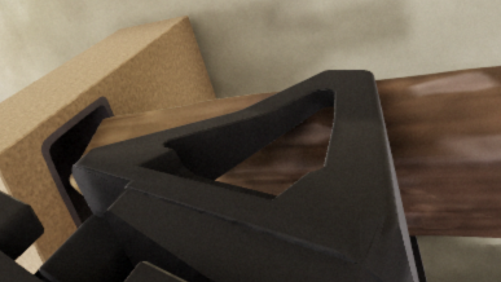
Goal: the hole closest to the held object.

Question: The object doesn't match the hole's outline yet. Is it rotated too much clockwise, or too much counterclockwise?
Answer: It's rotated too much counterclockwise.

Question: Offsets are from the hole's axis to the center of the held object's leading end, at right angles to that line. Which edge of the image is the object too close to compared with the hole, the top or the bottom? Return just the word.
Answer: bottom

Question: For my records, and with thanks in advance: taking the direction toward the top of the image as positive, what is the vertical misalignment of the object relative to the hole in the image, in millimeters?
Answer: -3.5 mm

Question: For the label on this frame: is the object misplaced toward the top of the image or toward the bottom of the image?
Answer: Bottom

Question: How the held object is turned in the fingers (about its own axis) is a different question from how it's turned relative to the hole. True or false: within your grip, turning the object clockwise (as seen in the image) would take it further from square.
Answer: False

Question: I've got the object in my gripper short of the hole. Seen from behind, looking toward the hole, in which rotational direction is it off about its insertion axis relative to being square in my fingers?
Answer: Counter-clockwise

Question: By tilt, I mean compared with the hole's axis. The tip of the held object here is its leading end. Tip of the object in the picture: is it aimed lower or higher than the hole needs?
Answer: lower

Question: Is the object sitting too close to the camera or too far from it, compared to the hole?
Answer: Too far
